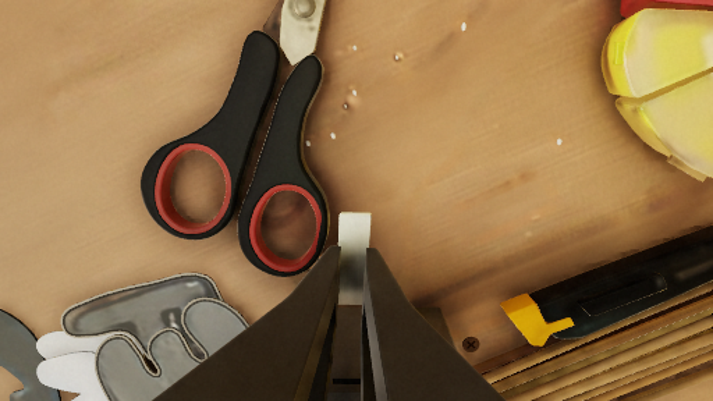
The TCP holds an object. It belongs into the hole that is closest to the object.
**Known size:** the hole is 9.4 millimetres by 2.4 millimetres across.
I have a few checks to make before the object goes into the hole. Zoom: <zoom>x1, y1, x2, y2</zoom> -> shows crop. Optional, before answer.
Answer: <zoom>250, 181, 470, 401</zoom>
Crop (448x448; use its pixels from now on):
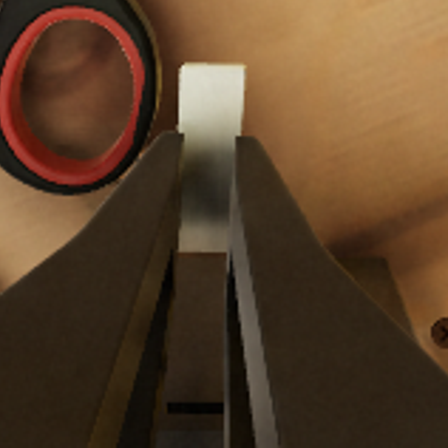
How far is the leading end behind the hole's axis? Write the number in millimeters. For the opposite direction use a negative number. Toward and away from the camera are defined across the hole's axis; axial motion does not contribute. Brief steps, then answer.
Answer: Leading end at (203, 249), hole at (199, 407)
Gap along the axis ≈ 19.5 mm
Pushed straight in, it lands at (205, 370)
Its miss has a component of 37.1 px away from the viewer
Scale that way ≈ 4.41 px/mm
Offset = 37.1 / 4.41 = 8.4 mm
Answer: 8.4
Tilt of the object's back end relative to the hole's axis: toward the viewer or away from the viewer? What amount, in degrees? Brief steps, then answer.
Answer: If it were straight, the object would be seen about 63° from end-on
It's seen about 50° from end-on
Its back end leans 63 - 50 = 13° toward the viewer, so its leading end points away from the viewer
Answer: 13 degrees toward
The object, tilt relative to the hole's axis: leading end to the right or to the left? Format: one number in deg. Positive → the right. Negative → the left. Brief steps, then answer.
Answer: Leading end at (203, 249)
20 mm back along its center line: (208, 131)
If it were straight, that would be at (200, 116)
The difference has a component of 7.2 px to the right
At about 7.38 px/mm, that's 7.2 / 7.38 = 1.0 mm
Its back end leans asin(1.0 / 20) = 3° that way, so its leading end points to the left
Answer: -3
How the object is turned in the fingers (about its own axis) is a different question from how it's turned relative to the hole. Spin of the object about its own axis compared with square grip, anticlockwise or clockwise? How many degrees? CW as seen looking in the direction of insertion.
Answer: 1 degree anticlockwise
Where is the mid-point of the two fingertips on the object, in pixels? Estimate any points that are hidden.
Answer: (207, 169)
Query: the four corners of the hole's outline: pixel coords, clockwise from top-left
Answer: (166, 402), (233, 402), (233, 413), (165, 413)
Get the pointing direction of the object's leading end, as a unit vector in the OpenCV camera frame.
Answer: [-0.04, 0.90, 0.43]
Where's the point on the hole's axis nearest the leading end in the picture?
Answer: (197, 279)
